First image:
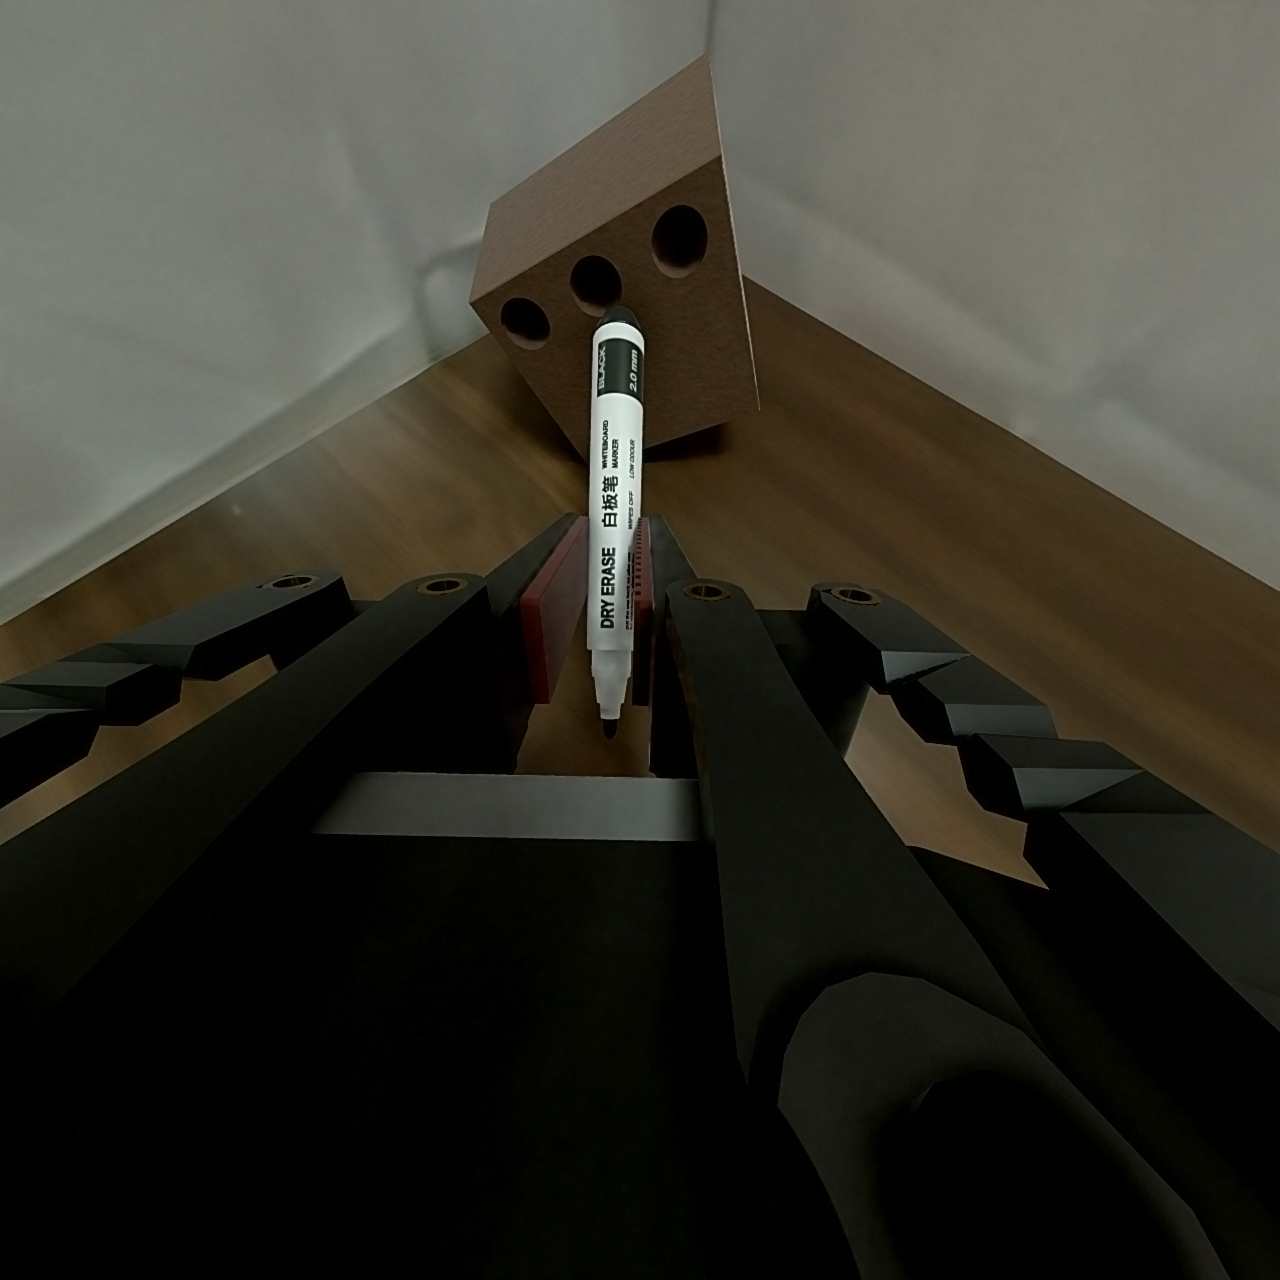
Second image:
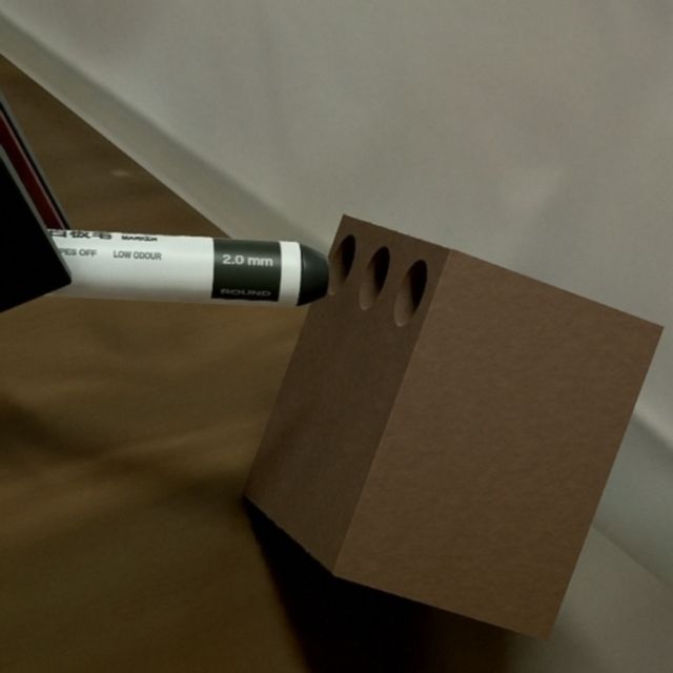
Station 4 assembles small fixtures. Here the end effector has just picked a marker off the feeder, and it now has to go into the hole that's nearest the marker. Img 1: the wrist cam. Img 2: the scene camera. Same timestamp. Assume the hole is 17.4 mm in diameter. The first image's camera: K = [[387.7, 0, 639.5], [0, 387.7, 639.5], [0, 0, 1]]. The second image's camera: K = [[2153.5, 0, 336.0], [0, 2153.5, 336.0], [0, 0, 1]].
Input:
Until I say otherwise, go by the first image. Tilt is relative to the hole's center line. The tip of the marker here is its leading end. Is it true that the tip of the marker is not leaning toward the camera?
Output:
No

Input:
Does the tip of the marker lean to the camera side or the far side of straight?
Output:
It leans to the camera side, by 19°.

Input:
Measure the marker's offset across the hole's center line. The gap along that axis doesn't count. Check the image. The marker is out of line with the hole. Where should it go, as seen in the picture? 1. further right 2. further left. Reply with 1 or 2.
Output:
2

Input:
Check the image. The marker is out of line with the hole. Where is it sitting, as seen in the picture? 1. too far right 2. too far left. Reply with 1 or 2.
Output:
1
